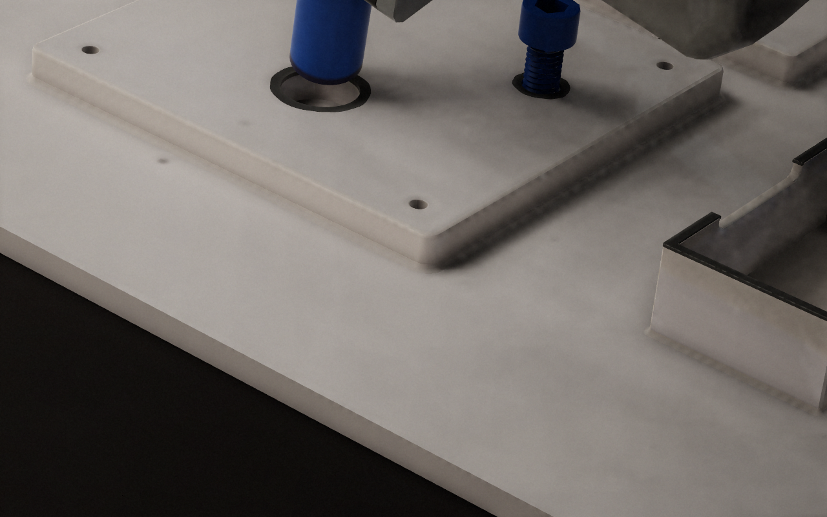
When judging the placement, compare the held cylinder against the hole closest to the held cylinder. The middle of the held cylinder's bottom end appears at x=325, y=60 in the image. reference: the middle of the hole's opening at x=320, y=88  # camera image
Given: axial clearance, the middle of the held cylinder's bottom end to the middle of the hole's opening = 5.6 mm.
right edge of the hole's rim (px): x=360, y=91
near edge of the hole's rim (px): x=318, y=106
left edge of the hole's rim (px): x=280, y=84
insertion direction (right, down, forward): [-0.09, 0.85, 0.51]
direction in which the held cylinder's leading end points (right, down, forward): [-0.12, 0.66, 0.74]
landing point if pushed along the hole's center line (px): x=323, y=83
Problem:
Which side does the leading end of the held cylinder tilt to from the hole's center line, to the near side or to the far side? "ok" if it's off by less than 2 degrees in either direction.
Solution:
far side
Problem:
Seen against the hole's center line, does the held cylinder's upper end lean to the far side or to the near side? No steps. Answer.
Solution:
near side
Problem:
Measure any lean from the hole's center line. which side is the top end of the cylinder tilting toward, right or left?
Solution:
right
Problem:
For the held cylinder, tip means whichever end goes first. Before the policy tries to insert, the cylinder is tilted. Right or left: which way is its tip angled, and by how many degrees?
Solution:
Left, 2 degrees
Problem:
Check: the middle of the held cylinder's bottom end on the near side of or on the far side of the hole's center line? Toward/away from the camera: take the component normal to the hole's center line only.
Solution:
far side
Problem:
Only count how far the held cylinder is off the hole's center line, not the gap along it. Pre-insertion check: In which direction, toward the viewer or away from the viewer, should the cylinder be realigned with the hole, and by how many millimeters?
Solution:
Toward the viewer, 2.2 mm
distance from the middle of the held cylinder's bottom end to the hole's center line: 2.3 mm
